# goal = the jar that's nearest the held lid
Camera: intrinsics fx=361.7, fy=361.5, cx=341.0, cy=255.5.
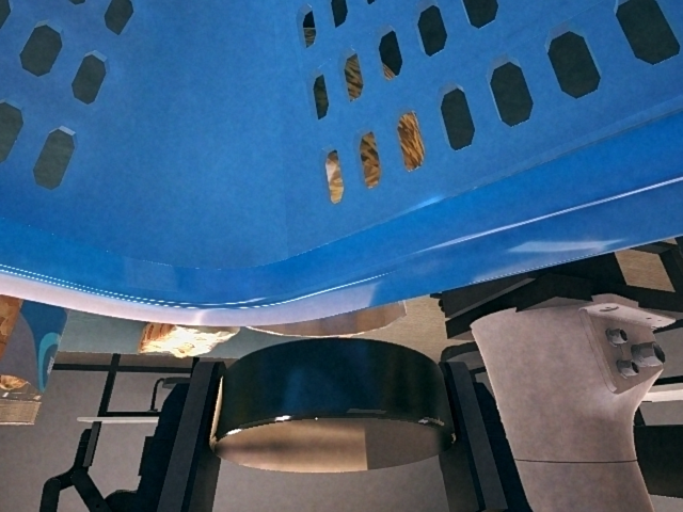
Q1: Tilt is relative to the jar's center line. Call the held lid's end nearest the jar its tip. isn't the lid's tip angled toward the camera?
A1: no
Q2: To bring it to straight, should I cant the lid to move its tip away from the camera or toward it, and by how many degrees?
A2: Tip toward the camera, 14°
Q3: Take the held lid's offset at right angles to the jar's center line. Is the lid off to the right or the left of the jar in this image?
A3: The right
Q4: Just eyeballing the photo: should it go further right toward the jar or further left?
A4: It should go further left.
